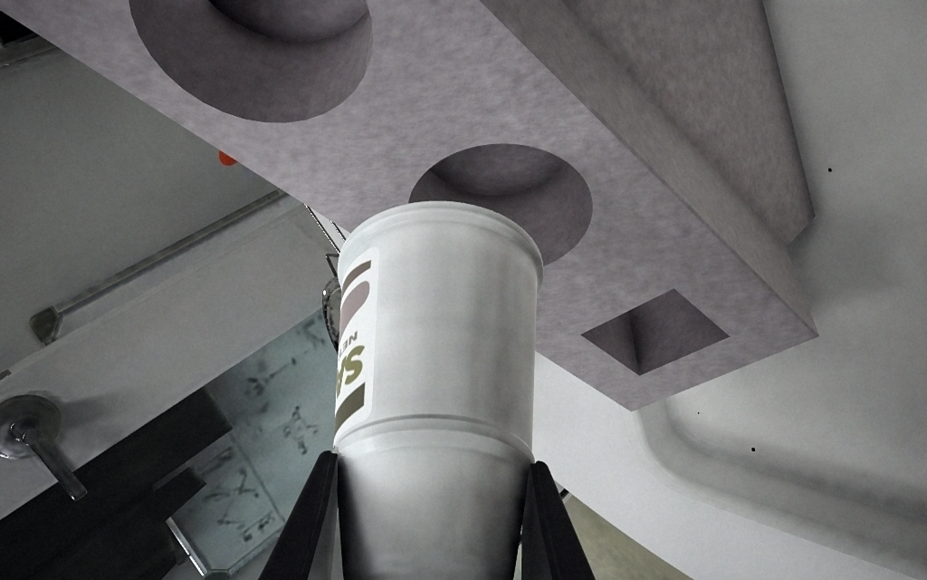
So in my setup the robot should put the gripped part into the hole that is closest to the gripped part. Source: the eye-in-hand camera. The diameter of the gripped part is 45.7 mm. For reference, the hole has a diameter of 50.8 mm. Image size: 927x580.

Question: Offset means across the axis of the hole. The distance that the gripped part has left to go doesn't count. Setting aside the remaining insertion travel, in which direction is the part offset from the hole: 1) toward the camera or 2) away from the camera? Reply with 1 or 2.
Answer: 1
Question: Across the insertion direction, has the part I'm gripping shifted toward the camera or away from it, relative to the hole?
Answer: It has shifted toward the camera.
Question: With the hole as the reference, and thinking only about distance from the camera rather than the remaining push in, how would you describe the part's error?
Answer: Closer to the camera than the target
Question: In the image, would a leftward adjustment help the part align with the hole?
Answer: No
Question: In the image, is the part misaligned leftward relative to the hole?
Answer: Yes
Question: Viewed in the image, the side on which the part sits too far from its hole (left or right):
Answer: Left
